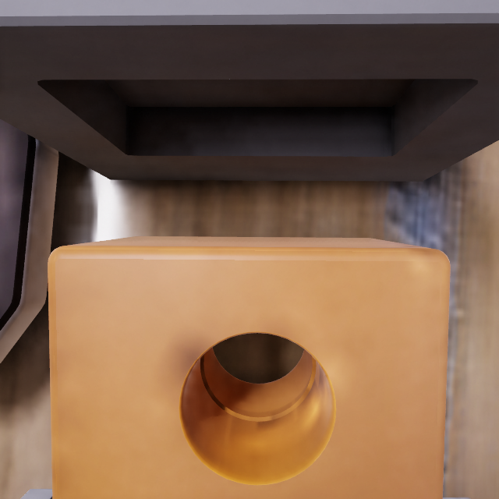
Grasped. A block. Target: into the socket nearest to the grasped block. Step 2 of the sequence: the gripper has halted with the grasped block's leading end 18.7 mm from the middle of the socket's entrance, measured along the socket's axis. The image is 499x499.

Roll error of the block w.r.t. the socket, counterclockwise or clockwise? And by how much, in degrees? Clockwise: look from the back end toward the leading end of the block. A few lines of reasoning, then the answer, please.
Across its leading end, its midline runs from (95, 239) to (407, 242)
Matched to the socket, that would run from (96, 239) to (407, 242)
So it's rolled about 1° clockwise
Answer: 1° clockwise
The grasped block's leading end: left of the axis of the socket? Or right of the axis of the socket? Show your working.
Leading end at (250, 240), socket at (256, 127)
Gap along the axis ≈ 18.7 mm
Pushed straight in, it lands at (251, 131)
Its miss has a component of 5.4 px left
Scale that way ≈ 5.95 px/mm
Offset = 5.4 / 5.95 = 0.9 mm
Answer: Left
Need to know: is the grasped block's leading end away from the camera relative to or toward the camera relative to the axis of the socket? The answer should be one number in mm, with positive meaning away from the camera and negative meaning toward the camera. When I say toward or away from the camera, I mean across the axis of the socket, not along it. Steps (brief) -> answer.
Leading end at (250, 240), socket at (256, 127)
Gap along the axis ≈ 18.7 mm
Pushed straight in, it lands at (251, 131)
Its miss has a component of 3.8 px away from the camera
Scale that way ≈ 1.71 px/mm
Offset = 3.8 / 1.71 = 2.2 mm
Answer: 2.2
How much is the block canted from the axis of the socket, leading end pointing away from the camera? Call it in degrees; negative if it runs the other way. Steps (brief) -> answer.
If it were straight, the block would be seen about 87° from end-on
It's seen about 93° from end-on
Its back end leans 93 - 87 = 6° away from the camera, so its leading end points toward the camera
Answer: -6
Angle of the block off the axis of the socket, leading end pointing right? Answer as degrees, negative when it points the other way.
0
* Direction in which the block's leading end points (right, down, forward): [0.01, -1.00, -0.06]
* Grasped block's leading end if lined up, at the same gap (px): (255, 240)
